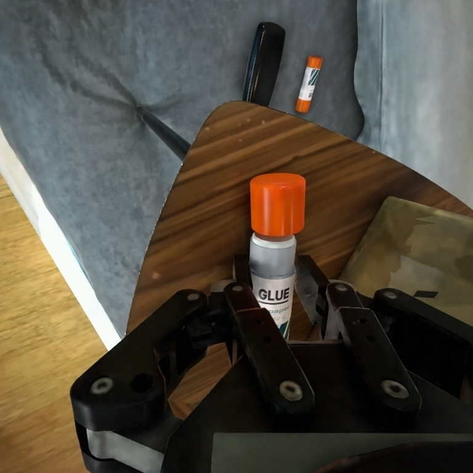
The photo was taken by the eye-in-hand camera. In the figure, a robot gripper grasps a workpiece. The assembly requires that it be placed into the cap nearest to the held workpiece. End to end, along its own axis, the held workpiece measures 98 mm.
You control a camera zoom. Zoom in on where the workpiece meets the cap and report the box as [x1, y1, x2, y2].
[200, 190, 360, 350]
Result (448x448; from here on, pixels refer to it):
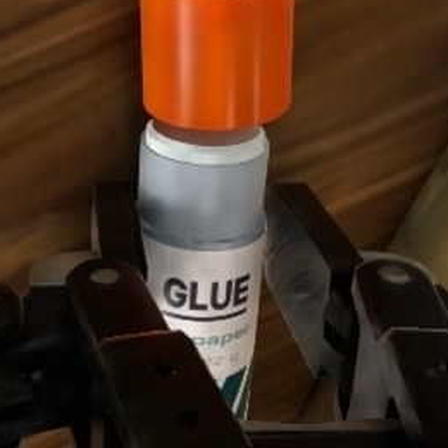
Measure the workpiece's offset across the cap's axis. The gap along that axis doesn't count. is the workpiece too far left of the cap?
yes
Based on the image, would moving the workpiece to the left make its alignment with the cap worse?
Yes
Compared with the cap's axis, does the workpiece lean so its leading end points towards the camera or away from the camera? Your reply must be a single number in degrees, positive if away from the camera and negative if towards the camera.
2.3
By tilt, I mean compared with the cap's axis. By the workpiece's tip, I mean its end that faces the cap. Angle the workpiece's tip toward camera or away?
toward
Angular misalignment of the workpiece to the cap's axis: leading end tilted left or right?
Right
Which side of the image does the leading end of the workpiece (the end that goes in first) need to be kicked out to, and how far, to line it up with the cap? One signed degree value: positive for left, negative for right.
4.2°
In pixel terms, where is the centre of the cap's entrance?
[216, 101]
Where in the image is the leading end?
[205, 124]
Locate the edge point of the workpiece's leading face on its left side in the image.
[146, 120]
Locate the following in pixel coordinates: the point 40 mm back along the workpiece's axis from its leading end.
[193, 303]
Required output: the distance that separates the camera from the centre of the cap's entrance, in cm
15.9 cm
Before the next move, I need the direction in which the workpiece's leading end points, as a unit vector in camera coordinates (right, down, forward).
[0.02, -0.93, -0.38]
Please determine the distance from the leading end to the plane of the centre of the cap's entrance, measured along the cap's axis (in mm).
4.6 mm
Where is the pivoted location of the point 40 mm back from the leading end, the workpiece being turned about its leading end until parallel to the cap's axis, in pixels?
[207, 299]
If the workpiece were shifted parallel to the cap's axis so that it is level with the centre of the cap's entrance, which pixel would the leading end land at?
[205, 102]
